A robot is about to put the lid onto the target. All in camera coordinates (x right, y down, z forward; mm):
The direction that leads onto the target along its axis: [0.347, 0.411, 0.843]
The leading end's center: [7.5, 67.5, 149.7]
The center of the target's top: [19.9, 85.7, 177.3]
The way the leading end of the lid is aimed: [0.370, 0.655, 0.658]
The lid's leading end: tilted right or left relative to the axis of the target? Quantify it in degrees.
2° right

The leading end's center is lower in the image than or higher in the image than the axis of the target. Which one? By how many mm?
4 mm higher

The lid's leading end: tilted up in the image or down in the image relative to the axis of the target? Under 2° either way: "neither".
down
